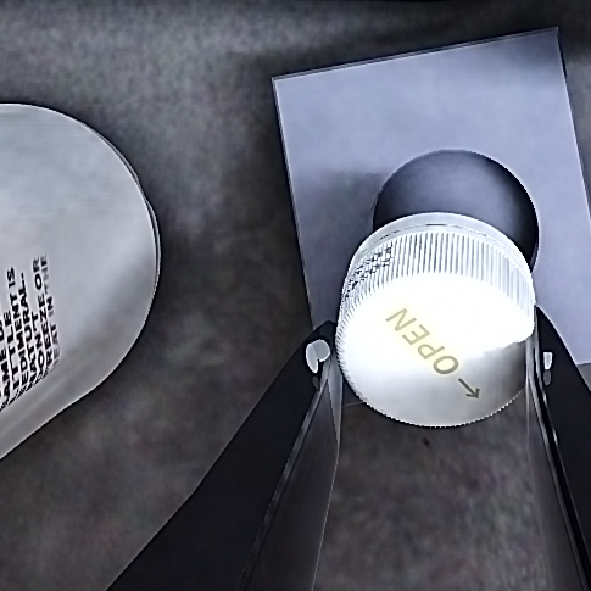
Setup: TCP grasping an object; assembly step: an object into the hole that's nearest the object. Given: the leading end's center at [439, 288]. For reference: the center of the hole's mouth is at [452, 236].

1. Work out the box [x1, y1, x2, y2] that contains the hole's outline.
[367, 149, 538, 323]
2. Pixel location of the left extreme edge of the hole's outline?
[366, 235]
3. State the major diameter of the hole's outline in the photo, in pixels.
175 px
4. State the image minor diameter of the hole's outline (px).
171 px
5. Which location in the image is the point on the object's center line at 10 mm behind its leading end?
[436, 332]
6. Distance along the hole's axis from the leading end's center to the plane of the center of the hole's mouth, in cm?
Hard to tell from nearly end-on: roughly 0.50 to 2.50 cm. A side view would settle it.
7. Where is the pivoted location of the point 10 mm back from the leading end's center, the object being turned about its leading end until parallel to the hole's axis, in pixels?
[436, 302]
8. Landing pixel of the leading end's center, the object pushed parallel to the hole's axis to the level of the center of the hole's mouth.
[445, 262]
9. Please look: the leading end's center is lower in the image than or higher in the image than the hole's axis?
Lower
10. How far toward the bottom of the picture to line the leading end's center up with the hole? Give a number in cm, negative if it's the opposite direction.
-0.47
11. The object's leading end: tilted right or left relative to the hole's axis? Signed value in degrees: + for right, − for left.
0
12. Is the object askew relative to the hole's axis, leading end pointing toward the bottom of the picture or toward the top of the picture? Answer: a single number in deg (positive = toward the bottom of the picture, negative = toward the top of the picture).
-28
